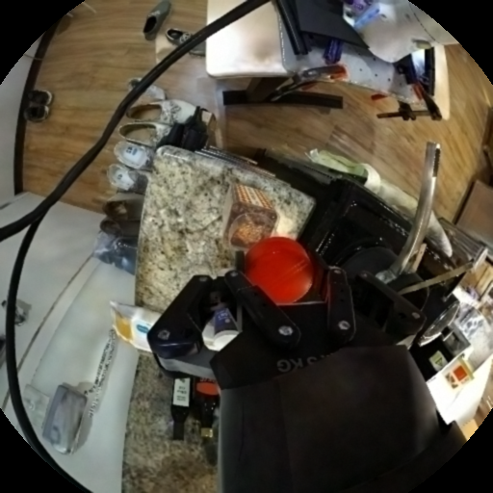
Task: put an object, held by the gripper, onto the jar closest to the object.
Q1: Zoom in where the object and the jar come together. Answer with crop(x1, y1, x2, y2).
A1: crop(180, 180, 320, 320)
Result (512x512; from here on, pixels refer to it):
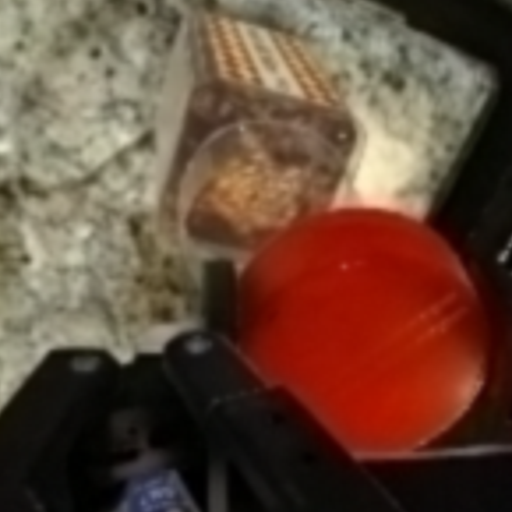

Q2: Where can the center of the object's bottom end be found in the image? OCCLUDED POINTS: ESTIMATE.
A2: (350, 317)

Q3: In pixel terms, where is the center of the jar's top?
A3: (275, 238)

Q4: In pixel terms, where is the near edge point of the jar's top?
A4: (245, 157)

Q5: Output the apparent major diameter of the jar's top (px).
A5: 185 px

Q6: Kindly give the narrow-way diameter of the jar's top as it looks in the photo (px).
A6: 158 px

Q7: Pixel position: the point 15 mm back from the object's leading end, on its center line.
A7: (361, 354)

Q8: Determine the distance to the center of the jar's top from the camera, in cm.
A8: 20.2 cm

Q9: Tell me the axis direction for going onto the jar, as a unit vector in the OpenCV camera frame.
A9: [-0.11, -0.50, 0.86]

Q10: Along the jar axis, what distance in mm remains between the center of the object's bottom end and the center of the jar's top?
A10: 37 mm

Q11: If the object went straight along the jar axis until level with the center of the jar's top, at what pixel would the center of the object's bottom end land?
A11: (319, 239)

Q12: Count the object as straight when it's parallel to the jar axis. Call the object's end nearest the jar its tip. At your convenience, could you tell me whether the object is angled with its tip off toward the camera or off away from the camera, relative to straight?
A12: Away

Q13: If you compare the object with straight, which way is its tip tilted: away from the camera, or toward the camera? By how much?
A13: Away from the camera, 4 degrees

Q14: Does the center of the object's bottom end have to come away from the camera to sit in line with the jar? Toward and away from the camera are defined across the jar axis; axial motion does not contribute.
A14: No

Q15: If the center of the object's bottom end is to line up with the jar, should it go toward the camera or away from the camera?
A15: Toward

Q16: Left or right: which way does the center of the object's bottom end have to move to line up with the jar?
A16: Left

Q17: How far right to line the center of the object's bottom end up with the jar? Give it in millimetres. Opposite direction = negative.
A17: -11
